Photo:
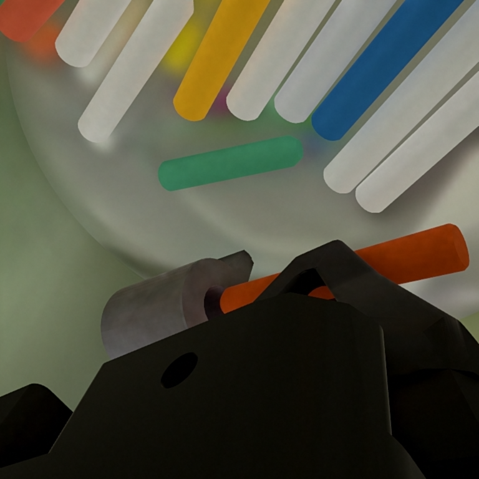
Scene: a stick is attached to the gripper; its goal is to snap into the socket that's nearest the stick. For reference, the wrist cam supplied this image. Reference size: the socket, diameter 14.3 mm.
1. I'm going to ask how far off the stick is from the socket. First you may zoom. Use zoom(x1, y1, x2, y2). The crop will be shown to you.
zoom(180, 240, 280, 340)
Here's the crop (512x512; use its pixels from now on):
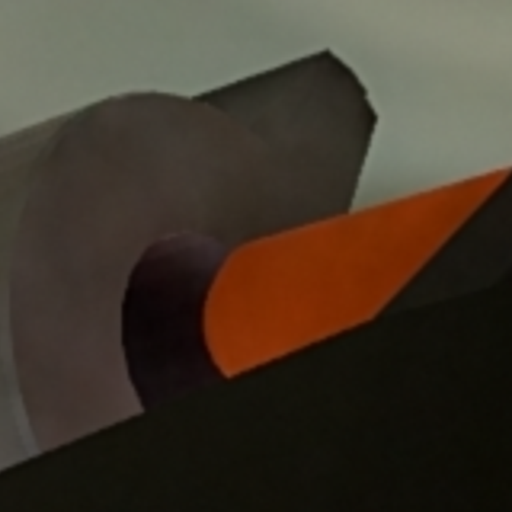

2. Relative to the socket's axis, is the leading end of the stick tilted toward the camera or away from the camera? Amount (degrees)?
away, 1°

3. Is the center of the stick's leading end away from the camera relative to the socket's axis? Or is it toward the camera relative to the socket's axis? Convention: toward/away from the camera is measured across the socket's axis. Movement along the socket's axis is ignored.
away

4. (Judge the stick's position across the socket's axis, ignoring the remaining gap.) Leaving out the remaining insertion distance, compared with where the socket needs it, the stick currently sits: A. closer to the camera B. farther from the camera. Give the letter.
B

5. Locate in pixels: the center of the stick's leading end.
x=241, y=330

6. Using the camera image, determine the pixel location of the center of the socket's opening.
x=204, y=345

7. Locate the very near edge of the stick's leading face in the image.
x=194, y=342

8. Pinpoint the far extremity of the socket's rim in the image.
x=276, y=326

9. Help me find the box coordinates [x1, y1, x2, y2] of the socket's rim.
[121, 232, 281, 461]

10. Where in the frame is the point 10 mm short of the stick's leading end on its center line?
x=363, y=299

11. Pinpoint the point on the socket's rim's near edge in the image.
x=125, y=367

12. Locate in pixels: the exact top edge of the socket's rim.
x=174, y=232

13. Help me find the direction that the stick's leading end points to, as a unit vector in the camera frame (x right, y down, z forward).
[-0.74, 0.27, 0.61]

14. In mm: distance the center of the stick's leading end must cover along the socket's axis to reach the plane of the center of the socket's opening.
1 mm

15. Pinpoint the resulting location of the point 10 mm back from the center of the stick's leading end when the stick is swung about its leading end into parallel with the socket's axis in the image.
x=364, y=296

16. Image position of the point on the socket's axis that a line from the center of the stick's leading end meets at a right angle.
x=219, y=341

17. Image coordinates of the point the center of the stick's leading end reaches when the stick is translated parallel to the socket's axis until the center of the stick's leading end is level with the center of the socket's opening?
x=225, y=334
